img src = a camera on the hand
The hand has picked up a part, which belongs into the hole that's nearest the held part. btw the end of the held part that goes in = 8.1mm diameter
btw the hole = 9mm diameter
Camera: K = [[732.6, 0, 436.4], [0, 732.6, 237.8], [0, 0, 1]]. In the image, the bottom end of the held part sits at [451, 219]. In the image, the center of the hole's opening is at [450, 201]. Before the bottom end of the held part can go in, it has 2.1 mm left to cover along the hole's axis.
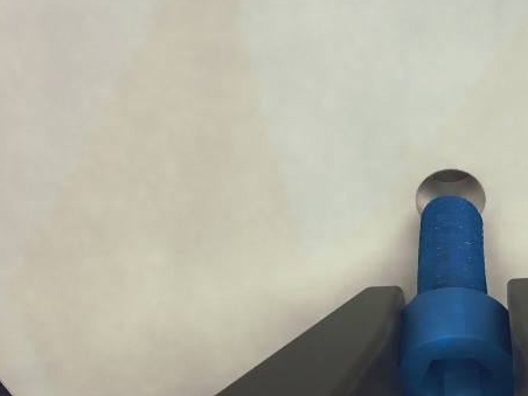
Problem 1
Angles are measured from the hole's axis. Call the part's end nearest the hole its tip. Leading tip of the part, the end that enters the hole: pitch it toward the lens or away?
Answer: Away
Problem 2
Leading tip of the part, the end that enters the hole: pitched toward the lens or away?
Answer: Toward the lens
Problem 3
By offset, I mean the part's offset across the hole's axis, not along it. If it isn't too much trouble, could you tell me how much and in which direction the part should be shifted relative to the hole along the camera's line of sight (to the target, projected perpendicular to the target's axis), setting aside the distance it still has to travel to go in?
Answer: 1.6 mm toward the camera
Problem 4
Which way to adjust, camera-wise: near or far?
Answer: Near.
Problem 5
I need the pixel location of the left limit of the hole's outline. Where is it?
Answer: [415, 202]
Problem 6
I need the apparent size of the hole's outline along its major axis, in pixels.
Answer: 69 px
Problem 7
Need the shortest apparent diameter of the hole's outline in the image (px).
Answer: 60 px
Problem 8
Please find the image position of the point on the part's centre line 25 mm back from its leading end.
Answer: [457, 361]
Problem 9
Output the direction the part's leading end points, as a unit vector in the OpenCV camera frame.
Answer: [-0.01, -0.60, 0.80]
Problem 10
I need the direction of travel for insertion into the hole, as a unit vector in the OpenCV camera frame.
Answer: [0.01, -0.53, 0.85]
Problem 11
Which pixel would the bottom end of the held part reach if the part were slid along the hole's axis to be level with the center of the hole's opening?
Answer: [451, 212]
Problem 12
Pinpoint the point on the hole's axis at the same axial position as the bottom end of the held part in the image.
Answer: [450, 209]
